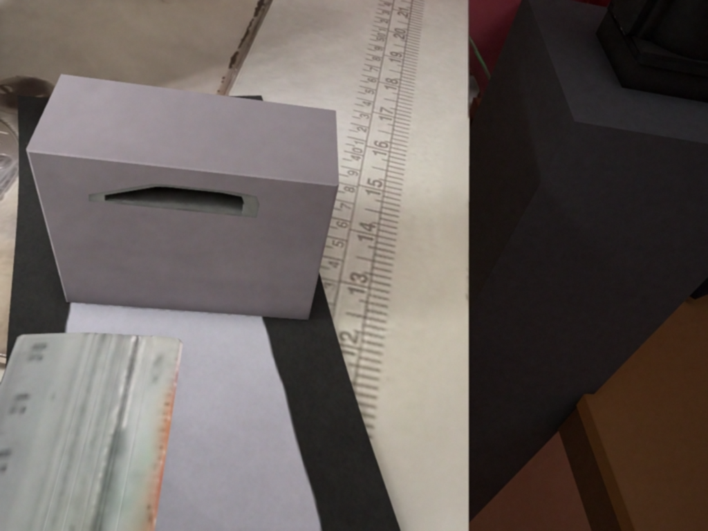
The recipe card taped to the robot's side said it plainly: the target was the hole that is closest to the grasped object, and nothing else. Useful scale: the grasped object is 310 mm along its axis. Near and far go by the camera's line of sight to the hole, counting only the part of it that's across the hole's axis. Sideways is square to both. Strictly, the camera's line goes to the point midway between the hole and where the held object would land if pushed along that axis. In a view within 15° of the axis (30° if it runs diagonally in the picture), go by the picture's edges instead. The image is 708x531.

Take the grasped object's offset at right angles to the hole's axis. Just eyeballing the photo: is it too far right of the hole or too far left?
It's too far left.
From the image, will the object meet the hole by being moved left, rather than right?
No
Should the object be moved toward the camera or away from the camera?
away from the camera
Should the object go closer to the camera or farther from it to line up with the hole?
Farther
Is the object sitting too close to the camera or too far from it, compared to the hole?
Too close
